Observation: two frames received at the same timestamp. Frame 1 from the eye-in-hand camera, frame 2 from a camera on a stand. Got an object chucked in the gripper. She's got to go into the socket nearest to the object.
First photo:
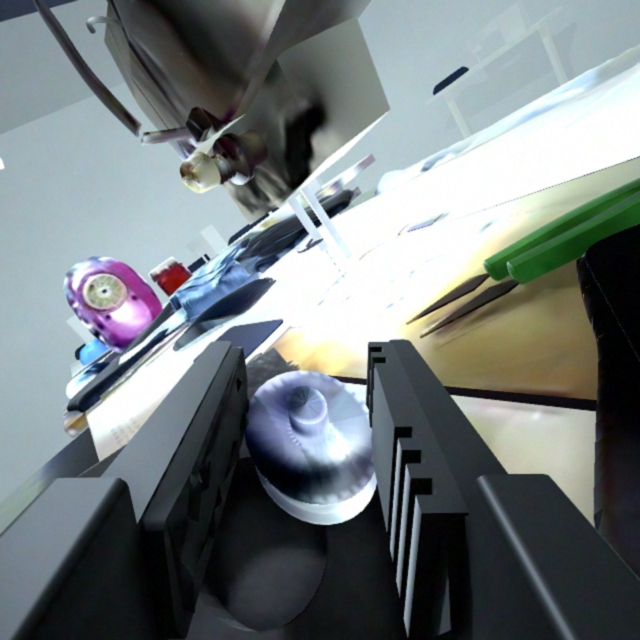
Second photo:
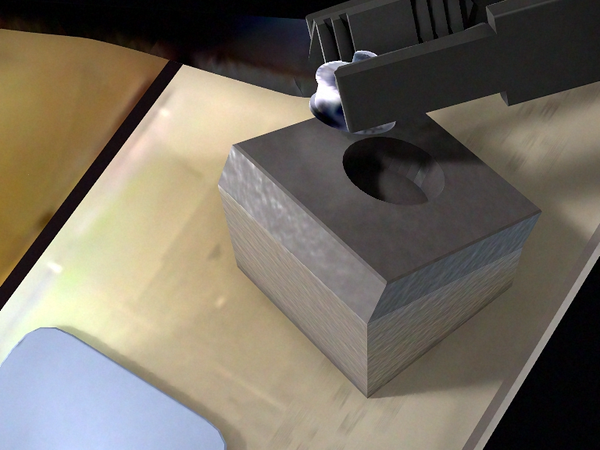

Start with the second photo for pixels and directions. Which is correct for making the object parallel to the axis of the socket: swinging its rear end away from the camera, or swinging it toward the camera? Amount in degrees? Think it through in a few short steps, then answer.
Leading end at (352, 112)
10 mm back along its center line: (363, 77)
If it were straight, that would be at (366, 80)
The difference has a component of 2.7 px away from the camera
At about 2.1 px/mm, that's 2.7 / 2.1 = 1.3 mm
Its rear end leans asin(1.3 / 10) = 7° that way, so its leading end points toward the camera
Final answer: toward, 7°
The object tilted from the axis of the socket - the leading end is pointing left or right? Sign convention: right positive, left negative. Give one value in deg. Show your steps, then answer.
Leading end at (352, 112)
10 mm back along its center line: (363, 77)
If it were straight, that would be at (366, 80)
The difference has a component of 3.8 px left
At about 4.08 px/mm, that's 3.8 / 4.08 = 0.9 mm
Its rear end leans asin(0.9 / 10) = 5° that way, so its leading end points right
Final answer: 5
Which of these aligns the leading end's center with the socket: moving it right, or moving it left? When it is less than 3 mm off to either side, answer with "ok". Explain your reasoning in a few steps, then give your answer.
Leading end at (352, 112), socket at (394, 170)
Gap along the axis ≈ 6.3 mm
Pushed straight in, it lands at (344, 132)
Its miss has a component of 61.3 px left
Scale that way ≈ 4.01 px/mm
Offset = 61.3 / 4.01 = 15.3 mm
Final answer: right
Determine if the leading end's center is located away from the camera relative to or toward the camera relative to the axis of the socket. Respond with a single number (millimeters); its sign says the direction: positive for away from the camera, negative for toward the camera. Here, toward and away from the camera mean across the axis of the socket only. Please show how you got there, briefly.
The second photo: leading end at (352, 112), socket at (394, 170)
The first photo: leading end at (314, 454), socket at (253, 532)
Let g be the gap along the axis, d the offset away from the second photo's camera, and s the offset to the right in the second photo
s ≈ -15.3 mm
In the second photo it looks 8.6 mm out along the axis: 0.83 g + 0.55 d + 0.01 s = 8.6
In the first photo it looks -1.7 mm out along the axis: 0.37 g - 0.92 d - 0.12 s = -1.7
Solving: g = 6.3 mm, d = 6.4 mm
Final answer: 6.4
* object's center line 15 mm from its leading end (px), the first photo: (312, 414)
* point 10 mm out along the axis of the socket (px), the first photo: (234, 518)
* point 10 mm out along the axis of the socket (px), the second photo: (408, 139)
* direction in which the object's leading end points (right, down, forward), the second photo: [-0.26, 0.83, 0.49]
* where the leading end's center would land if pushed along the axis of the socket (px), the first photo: (320, 467)
